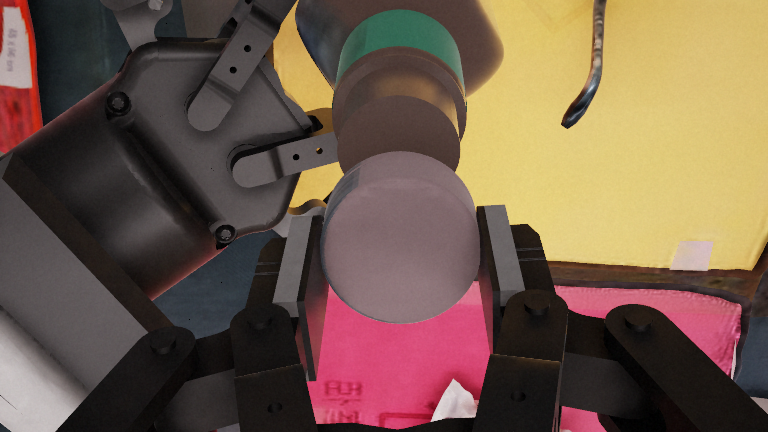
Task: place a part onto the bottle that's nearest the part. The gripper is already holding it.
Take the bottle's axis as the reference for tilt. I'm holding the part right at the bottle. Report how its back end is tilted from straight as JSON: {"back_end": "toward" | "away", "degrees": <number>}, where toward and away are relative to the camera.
{"back_end": "toward", "degrees": 10}

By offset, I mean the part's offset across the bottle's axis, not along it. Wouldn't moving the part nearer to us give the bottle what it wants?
Yes

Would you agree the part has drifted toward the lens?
No

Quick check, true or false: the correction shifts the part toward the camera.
True
